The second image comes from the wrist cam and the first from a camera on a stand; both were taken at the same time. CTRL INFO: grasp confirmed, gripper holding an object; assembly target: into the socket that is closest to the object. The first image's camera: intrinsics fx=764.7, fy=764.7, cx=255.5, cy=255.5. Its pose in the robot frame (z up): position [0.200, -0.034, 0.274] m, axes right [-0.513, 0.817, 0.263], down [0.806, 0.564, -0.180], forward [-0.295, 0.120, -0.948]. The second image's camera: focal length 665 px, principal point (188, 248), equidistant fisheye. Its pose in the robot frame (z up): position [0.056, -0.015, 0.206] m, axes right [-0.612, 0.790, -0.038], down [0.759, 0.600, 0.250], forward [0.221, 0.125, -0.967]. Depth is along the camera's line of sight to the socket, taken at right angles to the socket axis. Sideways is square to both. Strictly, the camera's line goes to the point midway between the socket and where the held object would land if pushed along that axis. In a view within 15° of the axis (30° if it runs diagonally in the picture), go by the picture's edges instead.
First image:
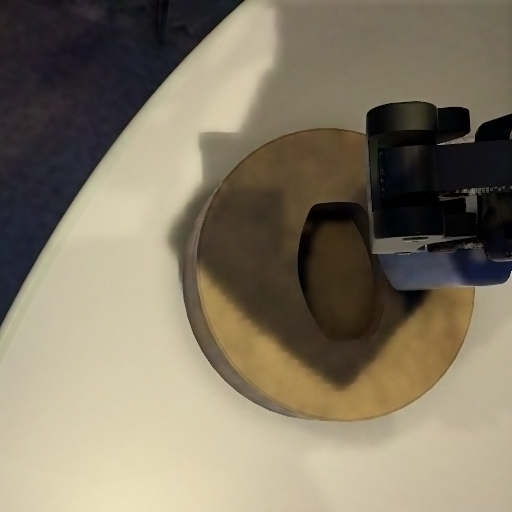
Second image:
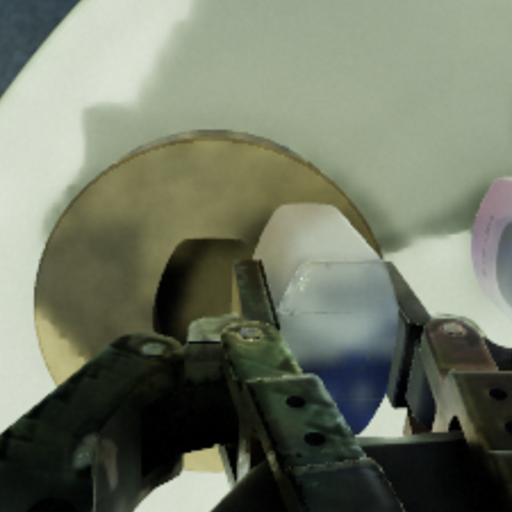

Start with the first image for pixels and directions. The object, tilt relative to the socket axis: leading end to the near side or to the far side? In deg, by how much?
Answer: 1 degree to the near side
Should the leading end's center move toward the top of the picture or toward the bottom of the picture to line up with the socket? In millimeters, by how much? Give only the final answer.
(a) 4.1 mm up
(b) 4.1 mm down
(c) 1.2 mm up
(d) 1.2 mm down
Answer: b
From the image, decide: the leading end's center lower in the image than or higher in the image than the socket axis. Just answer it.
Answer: higher
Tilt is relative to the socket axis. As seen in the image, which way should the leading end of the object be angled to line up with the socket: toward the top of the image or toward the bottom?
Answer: bottom
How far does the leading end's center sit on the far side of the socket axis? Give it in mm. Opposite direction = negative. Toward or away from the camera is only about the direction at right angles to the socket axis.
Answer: 27.6
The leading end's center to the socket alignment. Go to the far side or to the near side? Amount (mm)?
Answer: 27.6 mm to the near side
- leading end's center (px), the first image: (408, 226)
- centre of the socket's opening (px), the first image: (343, 269)
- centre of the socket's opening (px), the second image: (211, 321)
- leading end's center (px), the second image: (301, 282)
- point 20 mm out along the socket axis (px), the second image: (211, 348)
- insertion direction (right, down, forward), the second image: [0.04, -0.25, 0.97]
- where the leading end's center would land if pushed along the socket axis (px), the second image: (299, 277)
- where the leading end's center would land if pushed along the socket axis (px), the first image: (402, 229)
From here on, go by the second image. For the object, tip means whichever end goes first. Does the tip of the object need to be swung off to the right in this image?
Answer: Yes.
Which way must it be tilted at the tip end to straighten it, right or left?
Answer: right
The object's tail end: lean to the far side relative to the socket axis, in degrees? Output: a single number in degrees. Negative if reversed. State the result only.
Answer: 7
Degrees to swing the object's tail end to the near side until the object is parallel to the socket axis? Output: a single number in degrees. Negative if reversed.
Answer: 7
